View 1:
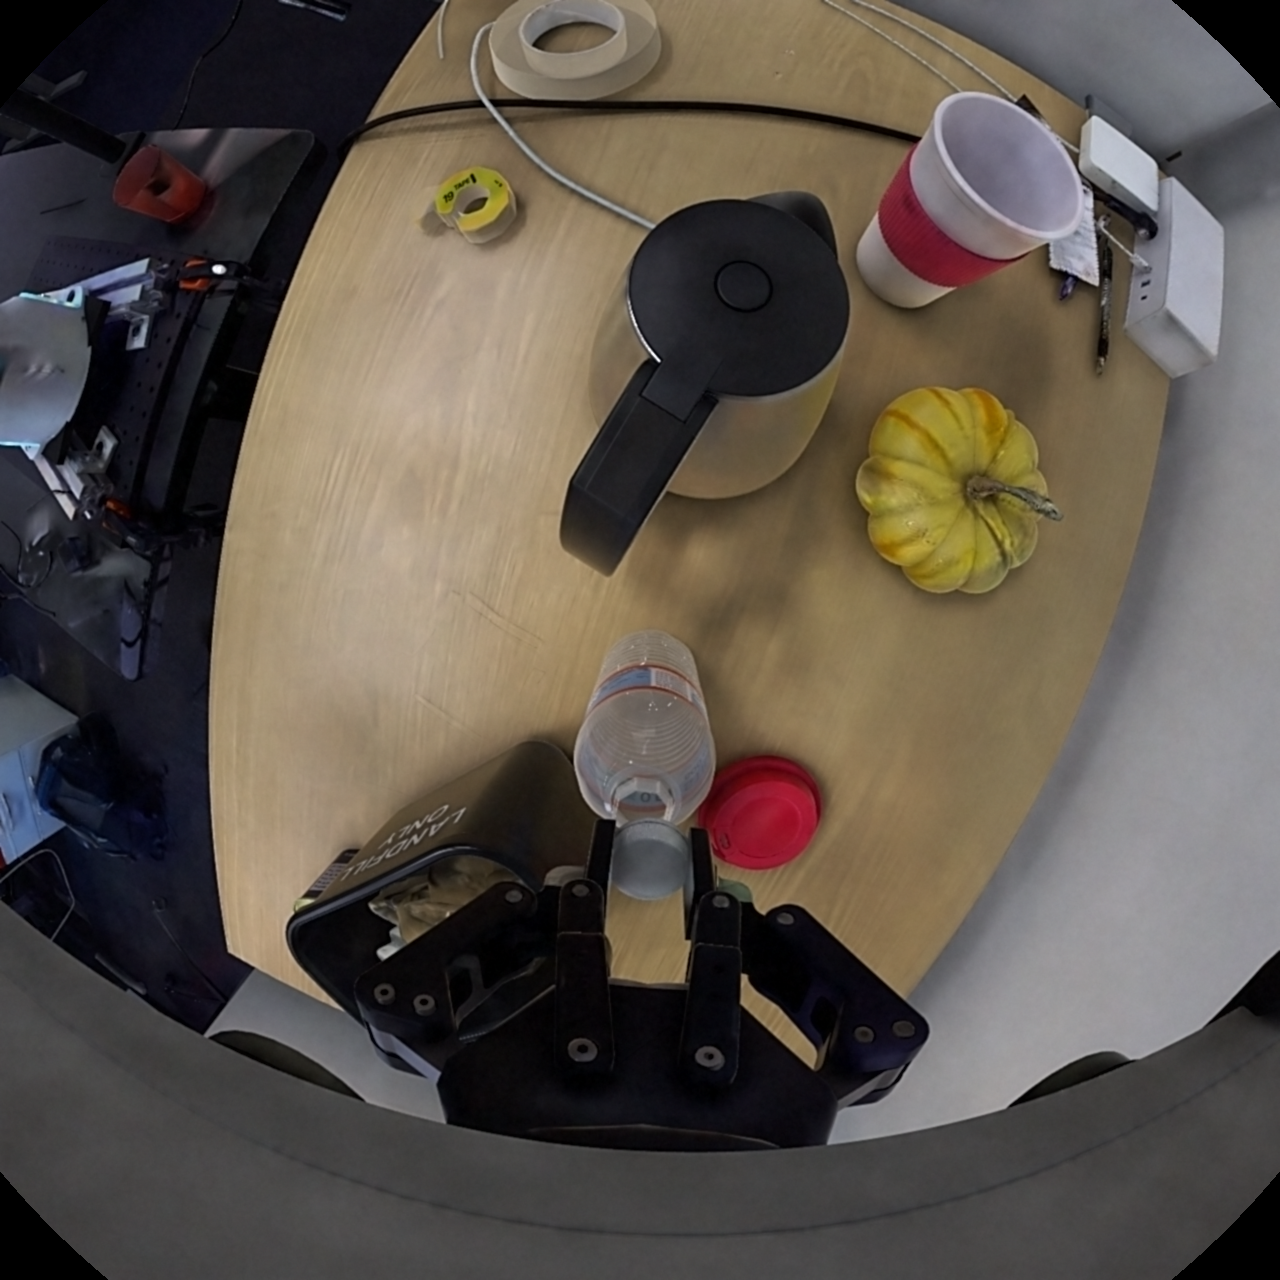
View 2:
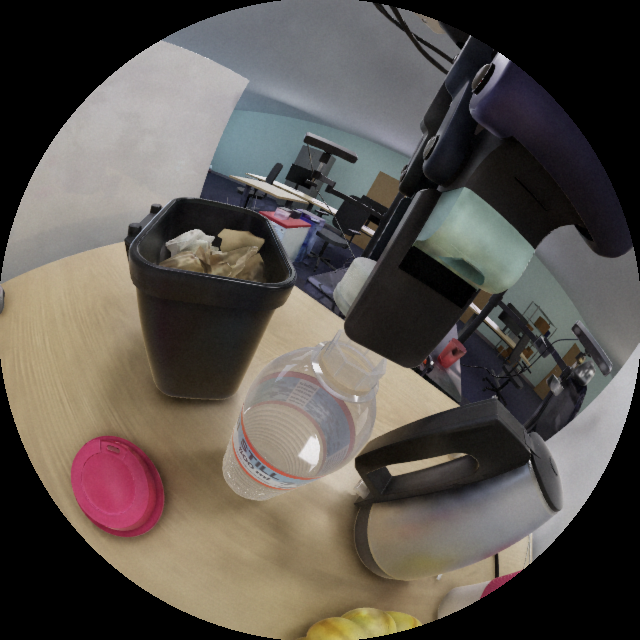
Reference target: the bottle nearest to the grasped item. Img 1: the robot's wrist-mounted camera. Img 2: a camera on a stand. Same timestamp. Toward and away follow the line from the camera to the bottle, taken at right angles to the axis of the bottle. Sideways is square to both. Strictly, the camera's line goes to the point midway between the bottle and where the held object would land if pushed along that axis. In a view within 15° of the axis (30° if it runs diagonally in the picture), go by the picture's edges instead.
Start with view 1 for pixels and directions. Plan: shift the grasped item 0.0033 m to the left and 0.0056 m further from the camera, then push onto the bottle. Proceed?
Not yet. That move goes the wrong way. Move the grasped item 0.0033 m to the left and 0.0056 m nearer to the camera. Then push it straight on.
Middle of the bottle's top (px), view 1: (641, 814)
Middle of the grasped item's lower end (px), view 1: (649, 850)
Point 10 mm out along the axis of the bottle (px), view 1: (641, 828)
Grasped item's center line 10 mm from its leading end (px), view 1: (648, 867)
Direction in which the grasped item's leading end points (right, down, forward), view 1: [0.04, -0.25, 0.97]
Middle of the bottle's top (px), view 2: (362, 350)
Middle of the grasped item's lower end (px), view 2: (374, 313)
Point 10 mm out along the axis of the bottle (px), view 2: (377, 330)
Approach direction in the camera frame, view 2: [-0.43, 0.74, 0.52]
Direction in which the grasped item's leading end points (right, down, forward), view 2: [-0.42, 0.75, 0.51]
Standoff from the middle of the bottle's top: 0.0164 m
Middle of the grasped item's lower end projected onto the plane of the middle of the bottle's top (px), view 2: (348, 349)
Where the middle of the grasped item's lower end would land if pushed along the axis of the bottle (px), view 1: (650, 826)
